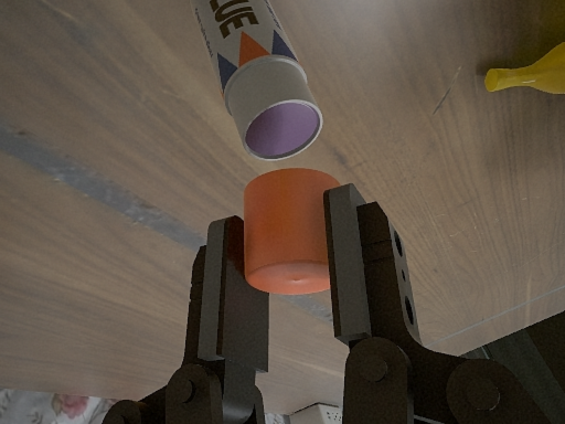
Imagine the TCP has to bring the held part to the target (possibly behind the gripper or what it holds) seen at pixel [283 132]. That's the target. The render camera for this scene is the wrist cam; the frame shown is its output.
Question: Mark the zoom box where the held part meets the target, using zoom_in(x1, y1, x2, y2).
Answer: zoom_in(140, 30, 420, 310)
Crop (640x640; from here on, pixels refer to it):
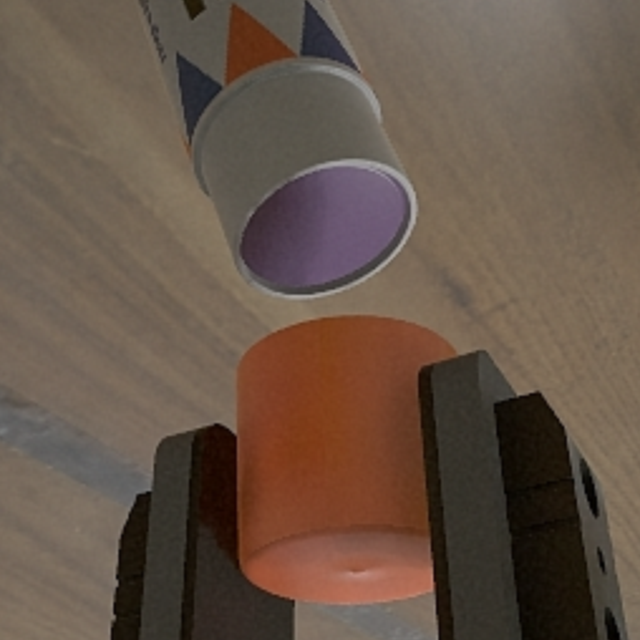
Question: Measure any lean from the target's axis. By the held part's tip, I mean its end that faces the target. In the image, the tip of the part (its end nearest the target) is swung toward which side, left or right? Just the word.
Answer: right
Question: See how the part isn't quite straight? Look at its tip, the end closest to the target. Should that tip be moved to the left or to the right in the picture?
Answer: Left
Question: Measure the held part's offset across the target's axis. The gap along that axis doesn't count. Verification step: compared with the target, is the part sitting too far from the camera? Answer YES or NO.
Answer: YES
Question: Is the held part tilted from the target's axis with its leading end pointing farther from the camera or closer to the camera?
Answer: closer
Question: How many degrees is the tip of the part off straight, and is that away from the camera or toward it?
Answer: 2°, toward the camera
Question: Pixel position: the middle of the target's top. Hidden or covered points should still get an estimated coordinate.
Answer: (326, 234)
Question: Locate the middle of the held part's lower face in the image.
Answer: (348, 374)
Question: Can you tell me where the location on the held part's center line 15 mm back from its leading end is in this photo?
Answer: (353, 488)
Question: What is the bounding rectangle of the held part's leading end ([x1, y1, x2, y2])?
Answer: [235, 314, 460, 425]
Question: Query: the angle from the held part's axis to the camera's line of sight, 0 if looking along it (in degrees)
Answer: 61
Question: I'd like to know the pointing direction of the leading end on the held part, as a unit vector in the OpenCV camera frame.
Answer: [-0.03, -0.89, 0.46]
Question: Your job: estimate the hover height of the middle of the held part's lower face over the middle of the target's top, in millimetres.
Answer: 19.8
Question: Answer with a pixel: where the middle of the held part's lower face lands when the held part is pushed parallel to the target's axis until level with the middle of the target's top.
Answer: (301, 257)
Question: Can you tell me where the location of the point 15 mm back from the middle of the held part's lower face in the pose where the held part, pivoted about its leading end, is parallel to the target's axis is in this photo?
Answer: (389, 477)
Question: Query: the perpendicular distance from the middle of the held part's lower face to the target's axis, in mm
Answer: 4.7
